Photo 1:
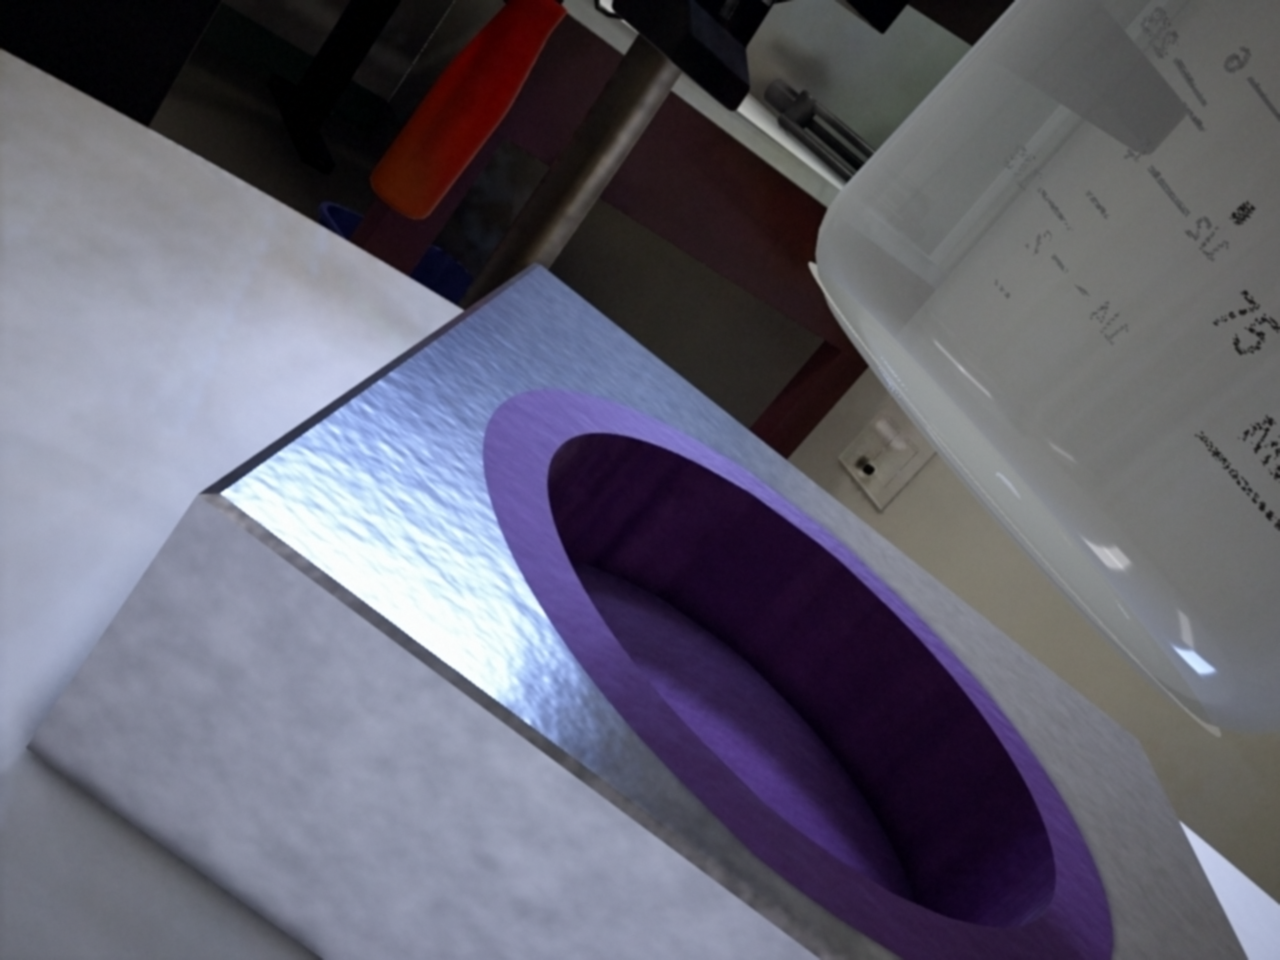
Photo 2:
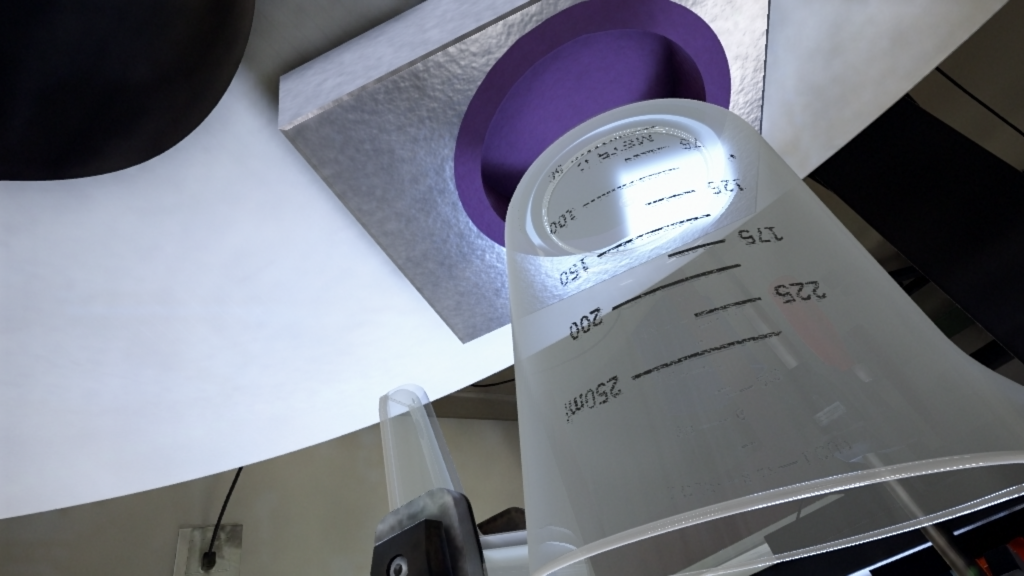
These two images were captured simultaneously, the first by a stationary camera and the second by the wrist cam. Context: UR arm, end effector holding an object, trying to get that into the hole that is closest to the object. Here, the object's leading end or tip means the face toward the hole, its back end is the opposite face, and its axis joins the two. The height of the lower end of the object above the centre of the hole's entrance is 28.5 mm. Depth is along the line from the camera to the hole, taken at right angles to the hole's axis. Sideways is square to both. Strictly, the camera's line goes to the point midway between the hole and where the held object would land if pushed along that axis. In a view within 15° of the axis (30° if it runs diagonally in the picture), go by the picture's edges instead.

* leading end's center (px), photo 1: (998, 493)
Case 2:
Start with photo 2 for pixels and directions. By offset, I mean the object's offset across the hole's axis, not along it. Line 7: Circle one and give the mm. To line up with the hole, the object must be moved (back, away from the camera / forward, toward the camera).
Back, away from the camera, 5.6 mm
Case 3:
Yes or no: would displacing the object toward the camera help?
No
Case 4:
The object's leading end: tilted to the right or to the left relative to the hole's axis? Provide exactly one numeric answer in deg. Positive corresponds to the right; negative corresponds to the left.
+9
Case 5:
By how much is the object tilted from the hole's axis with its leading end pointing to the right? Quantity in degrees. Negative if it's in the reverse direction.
+9
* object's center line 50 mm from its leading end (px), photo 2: (692, 361)
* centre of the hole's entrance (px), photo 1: (809, 649)
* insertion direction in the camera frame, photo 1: [-0.61, 0.73, 0.32]
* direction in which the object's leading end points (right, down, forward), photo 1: [-0.72, 0.64, 0.28]
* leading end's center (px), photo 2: (626, 198)
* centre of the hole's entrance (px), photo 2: (594, 152)
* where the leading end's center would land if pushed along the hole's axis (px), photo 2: (587, 141)
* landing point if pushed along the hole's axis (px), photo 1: (819, 678)
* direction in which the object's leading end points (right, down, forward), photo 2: [-0.15, -0.79, 0.59]
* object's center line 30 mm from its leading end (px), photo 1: (1245, 297)
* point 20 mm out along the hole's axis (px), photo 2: (621, 191)
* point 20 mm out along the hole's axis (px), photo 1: (927, 525)
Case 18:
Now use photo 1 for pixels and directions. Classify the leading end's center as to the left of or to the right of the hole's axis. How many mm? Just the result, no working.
right, 3.0 mm
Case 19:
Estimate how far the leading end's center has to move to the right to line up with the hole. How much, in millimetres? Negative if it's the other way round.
-3.0
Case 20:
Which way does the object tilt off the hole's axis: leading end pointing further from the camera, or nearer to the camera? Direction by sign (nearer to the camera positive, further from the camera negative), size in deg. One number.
+4
